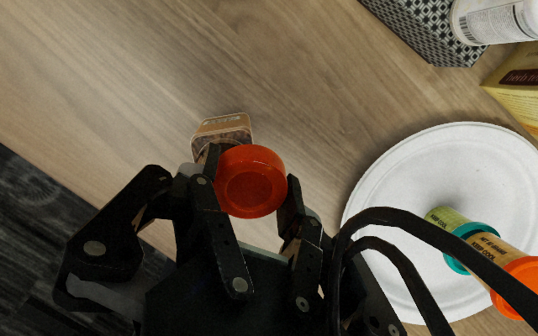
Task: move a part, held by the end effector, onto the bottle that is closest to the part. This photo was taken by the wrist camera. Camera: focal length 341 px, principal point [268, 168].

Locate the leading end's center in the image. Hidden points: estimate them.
[249, 175]

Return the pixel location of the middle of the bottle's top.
[223, 171]

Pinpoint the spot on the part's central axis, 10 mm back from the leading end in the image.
[249, 185]

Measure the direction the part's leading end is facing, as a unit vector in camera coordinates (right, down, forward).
[-0.06, -0.57, 0.82]

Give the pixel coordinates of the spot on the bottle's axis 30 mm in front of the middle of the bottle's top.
[220, 188]

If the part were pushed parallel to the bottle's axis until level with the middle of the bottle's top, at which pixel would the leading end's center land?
[248, 170]

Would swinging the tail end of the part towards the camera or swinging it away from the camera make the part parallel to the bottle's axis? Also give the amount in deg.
18 degrees towards

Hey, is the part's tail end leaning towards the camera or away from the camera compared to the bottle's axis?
away
